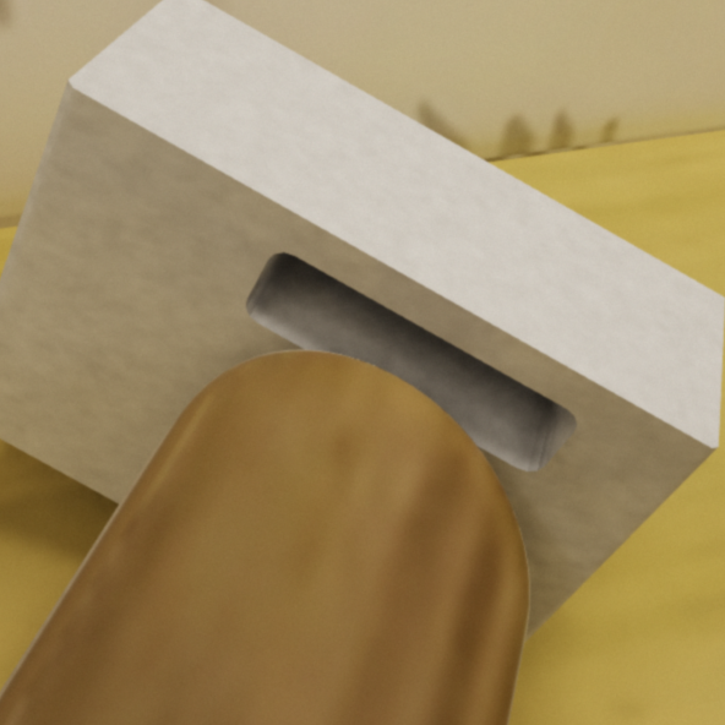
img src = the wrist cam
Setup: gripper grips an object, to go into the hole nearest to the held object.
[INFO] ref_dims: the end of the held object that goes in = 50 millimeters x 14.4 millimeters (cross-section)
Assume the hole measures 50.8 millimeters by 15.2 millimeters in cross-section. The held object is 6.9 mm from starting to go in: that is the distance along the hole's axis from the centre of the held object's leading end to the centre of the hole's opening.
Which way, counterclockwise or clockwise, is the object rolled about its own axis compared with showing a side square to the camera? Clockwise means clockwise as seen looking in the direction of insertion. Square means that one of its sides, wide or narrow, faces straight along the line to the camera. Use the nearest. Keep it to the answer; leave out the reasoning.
clockwise

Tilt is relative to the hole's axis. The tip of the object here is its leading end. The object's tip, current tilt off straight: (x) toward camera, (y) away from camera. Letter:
y

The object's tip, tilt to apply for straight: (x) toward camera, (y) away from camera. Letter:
x

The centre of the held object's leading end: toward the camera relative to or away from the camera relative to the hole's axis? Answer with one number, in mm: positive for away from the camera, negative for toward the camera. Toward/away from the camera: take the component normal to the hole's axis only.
1.9

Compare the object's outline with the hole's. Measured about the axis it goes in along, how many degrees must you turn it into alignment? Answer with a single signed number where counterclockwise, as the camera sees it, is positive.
+6 degrees

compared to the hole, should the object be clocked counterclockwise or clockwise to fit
counterclockwise

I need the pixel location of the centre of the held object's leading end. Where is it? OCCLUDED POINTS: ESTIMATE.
(392, 407)

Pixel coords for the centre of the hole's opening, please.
(409, 365)

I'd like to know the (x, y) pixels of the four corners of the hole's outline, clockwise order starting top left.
(275, 245), (585, 419), (534, 478), (239, 313)

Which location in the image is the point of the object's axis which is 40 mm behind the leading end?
(294, 652)

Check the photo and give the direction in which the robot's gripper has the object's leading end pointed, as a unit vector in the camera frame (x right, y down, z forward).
[0.22, -0.45, 0.86]

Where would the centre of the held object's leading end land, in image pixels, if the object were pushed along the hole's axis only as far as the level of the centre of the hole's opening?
(405, 374)
